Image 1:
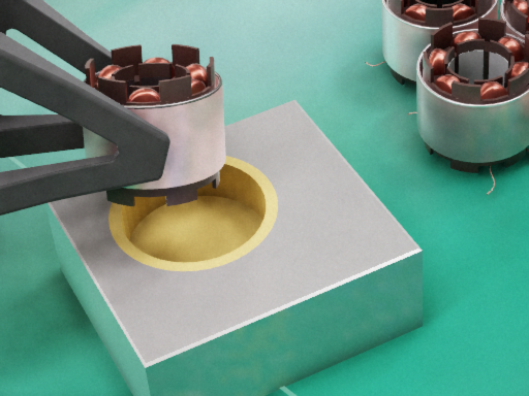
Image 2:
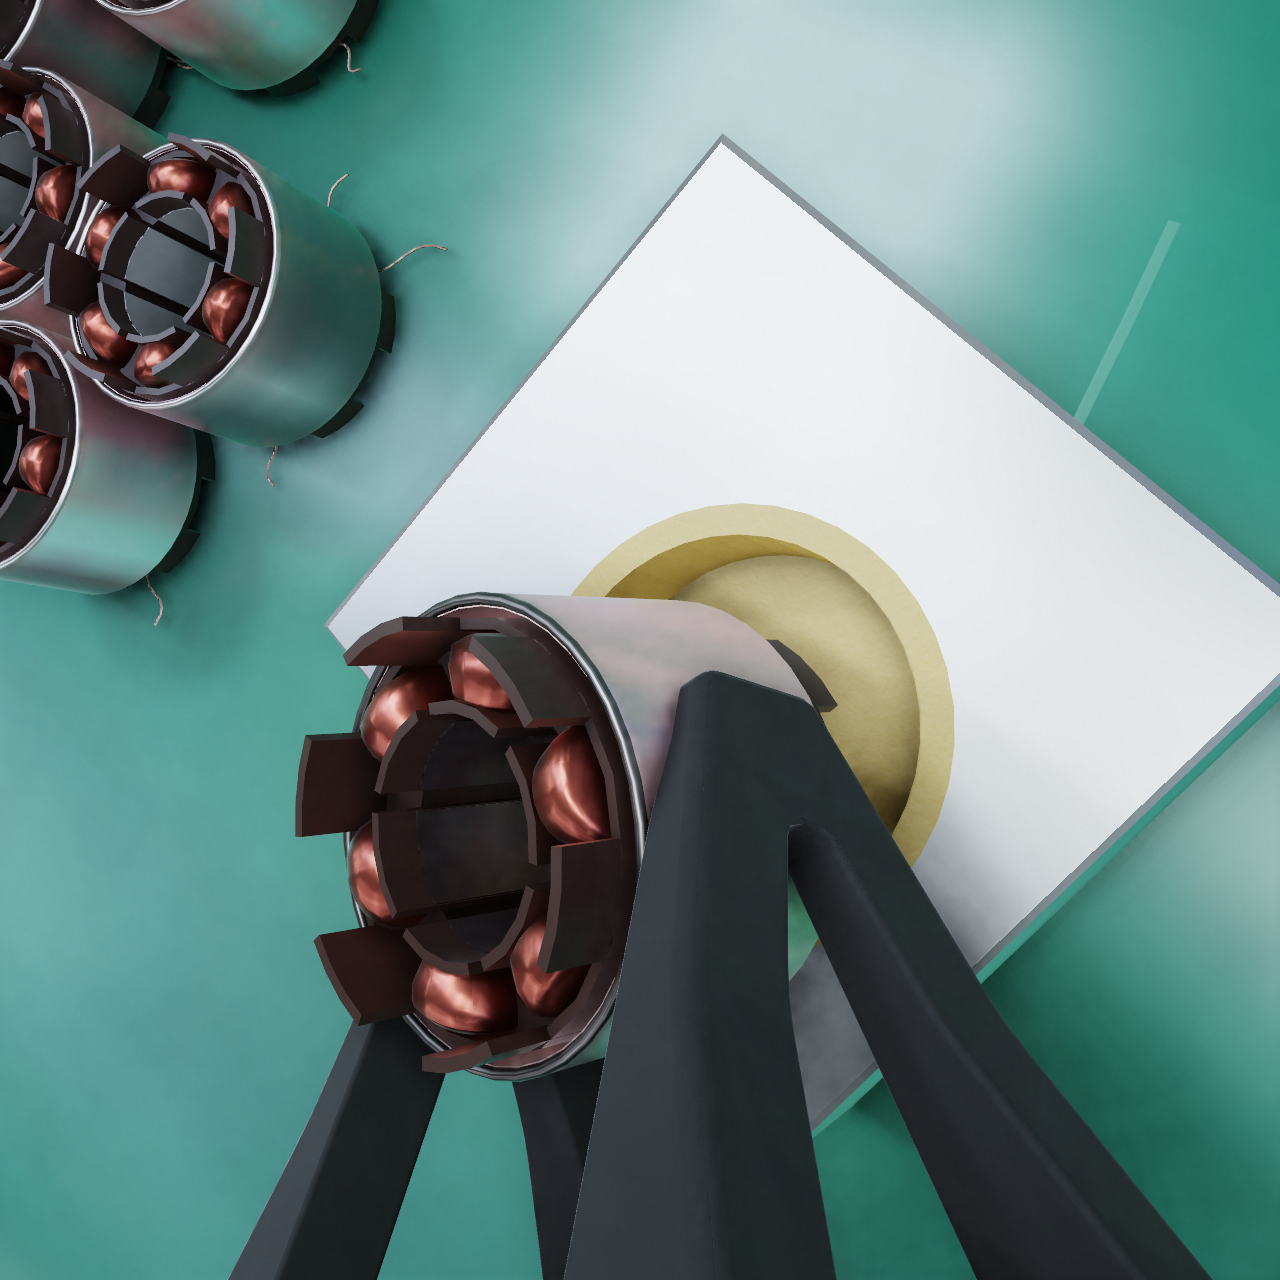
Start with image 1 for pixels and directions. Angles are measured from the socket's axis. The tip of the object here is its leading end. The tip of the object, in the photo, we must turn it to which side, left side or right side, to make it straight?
right
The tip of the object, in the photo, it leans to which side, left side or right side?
left
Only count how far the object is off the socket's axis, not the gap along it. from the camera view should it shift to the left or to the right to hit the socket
to the right
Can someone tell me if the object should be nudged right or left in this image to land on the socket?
It should be nudged right.
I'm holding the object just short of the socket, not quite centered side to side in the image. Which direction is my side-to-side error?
Leftward.
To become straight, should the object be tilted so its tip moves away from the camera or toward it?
It should be tilted so its tip moves away from the camera.
